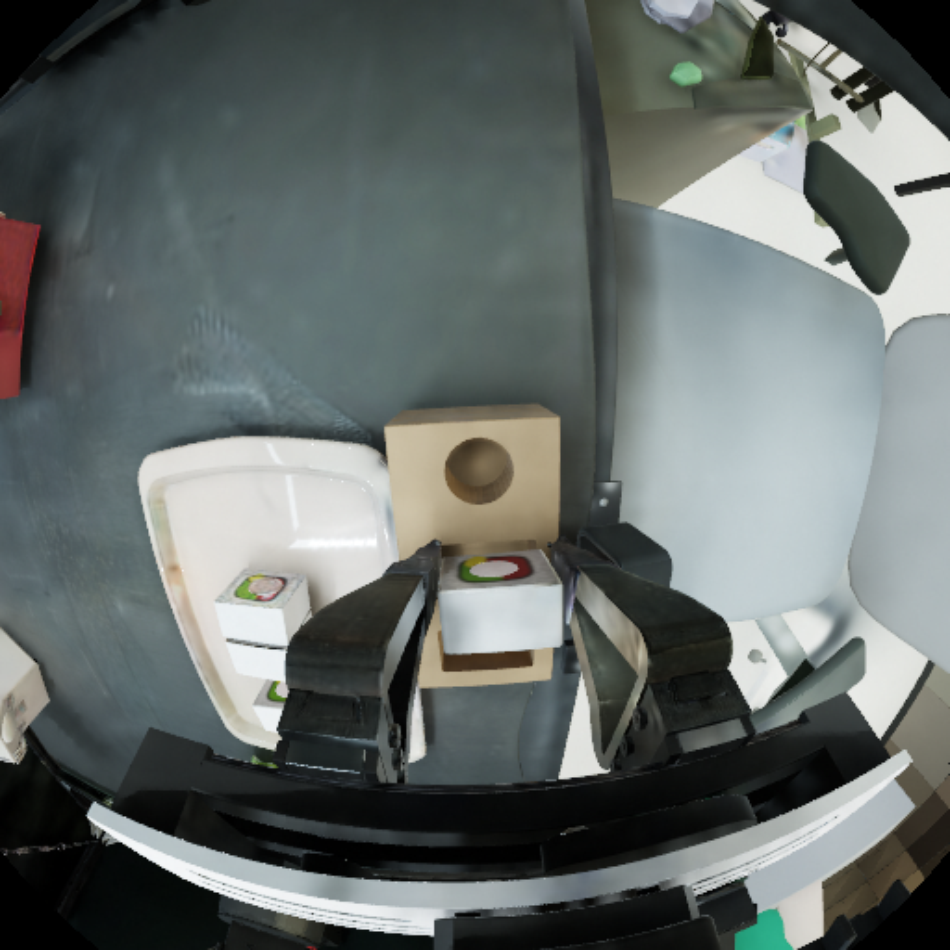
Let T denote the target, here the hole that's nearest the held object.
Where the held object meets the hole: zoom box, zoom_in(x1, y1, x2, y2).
zoom_in(370, 480, 580, 690)
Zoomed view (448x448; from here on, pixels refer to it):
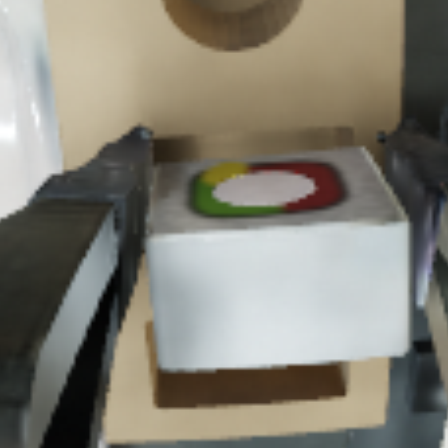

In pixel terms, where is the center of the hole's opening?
[242, 193]

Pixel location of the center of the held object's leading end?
[263, 209]

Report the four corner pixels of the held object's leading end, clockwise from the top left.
[152, 161], [366, 144], [369, 254], [163, 270]

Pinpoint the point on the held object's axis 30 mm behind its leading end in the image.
[276, 282]

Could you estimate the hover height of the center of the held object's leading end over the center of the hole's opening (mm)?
3 mm

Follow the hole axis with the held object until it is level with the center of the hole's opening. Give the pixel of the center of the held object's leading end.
[262, 202]

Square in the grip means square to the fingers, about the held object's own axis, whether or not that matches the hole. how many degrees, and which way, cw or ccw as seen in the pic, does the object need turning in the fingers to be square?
4° cw

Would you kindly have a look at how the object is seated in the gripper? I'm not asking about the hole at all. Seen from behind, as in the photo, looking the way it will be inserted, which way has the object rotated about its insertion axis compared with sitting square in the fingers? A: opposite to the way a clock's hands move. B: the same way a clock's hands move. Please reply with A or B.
A

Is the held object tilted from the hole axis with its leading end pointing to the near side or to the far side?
Far side

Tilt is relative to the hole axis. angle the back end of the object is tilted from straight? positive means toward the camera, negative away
+9°

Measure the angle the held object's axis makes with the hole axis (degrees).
9 degrees
